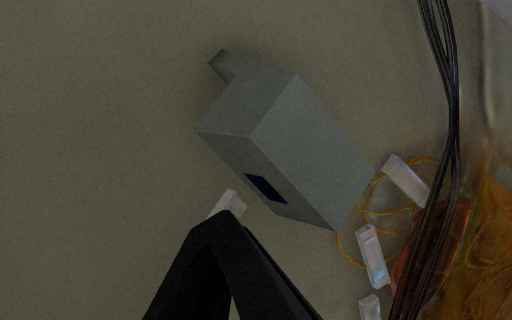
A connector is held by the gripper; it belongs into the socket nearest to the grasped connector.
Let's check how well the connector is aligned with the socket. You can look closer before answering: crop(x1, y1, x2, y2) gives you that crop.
crop(180, 90, 320, 230)
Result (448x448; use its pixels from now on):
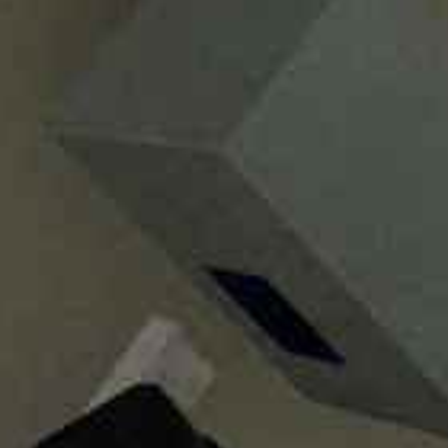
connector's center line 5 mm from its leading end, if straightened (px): (158, 381)
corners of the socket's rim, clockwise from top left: (206, 268), (266, 281), (345, 363), (283, 348)
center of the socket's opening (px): (275, 316)

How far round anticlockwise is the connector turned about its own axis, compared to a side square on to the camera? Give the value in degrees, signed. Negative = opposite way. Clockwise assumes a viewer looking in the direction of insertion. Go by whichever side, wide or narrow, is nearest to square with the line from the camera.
-35

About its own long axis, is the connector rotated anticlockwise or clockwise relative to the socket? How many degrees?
3° clockwise

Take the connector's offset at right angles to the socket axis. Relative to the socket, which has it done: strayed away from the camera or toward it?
away
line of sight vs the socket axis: 74°
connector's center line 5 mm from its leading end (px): (159, 382)
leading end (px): (187, 341)

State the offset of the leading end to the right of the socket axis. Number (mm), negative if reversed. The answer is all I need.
-5.4

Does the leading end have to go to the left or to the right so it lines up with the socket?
right
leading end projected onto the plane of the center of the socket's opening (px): (215, 303)

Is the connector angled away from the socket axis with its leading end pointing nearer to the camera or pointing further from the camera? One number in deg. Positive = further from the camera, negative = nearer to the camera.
1
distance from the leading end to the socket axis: 10.2 mm
